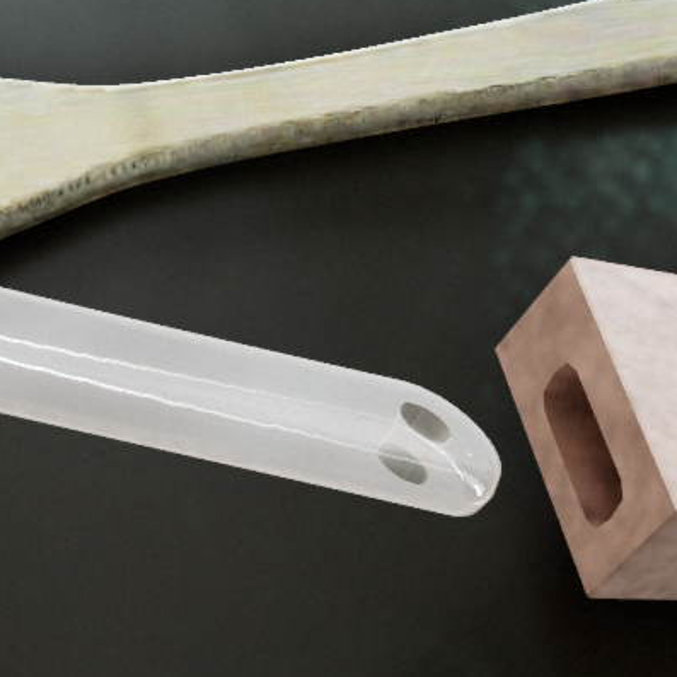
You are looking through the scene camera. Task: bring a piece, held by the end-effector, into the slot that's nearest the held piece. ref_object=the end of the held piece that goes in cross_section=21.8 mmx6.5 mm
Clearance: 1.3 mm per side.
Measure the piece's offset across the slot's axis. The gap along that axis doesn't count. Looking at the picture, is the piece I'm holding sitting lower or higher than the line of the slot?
lower
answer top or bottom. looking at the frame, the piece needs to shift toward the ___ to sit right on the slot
top
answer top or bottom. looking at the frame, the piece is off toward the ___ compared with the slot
bottom
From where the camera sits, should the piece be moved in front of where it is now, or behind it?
behind
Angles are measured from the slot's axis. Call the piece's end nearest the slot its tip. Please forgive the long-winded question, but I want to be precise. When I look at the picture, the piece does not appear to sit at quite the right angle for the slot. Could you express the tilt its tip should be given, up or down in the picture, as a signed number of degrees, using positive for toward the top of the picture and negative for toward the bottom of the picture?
+5.7°
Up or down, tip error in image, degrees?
Down 5.7°
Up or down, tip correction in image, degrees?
Up 5.7°
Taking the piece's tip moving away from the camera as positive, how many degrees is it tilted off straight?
4.9°
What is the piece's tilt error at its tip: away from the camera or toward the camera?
The tip is off by 4.9° away from the camera.
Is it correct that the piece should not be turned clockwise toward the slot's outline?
No
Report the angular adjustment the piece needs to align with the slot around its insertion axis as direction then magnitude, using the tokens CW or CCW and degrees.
CW 15.9
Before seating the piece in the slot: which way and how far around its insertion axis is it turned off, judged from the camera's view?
counterclockwise 15.9°
